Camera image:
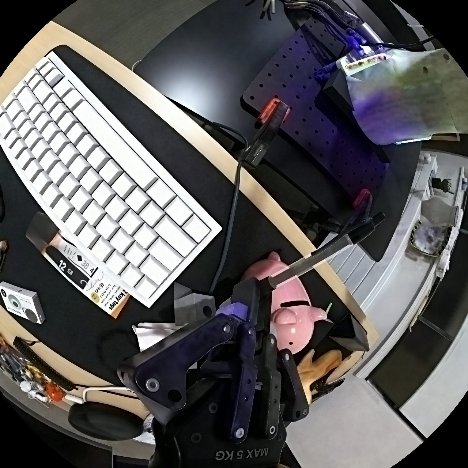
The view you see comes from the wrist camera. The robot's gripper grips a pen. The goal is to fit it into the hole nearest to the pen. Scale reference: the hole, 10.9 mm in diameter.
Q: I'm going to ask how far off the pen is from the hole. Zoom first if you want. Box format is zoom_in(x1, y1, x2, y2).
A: zoom_in(160, 260, 260, 360)
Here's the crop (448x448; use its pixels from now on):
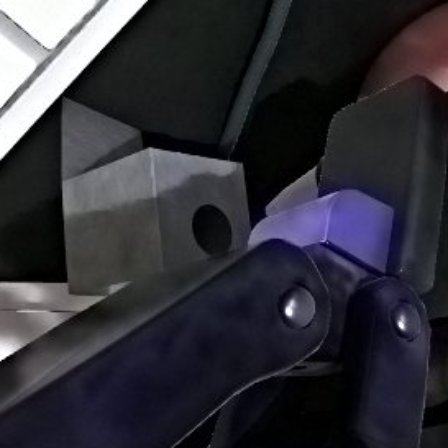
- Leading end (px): [272, 212]
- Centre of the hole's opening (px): [212, 230]
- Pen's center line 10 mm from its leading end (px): [308, 196]
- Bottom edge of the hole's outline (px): [220, 255]
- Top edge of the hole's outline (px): [204, 204]
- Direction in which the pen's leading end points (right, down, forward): [-0.71, 0.53, 0.47]
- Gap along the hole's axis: 14.6 mm
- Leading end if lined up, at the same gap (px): [264, 214]
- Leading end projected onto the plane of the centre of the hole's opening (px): [220, 228]
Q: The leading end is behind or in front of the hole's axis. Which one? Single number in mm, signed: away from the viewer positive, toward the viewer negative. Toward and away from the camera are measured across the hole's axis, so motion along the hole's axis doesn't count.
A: 2.4
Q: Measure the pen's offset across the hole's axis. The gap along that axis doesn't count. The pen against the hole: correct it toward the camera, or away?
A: toward the camera
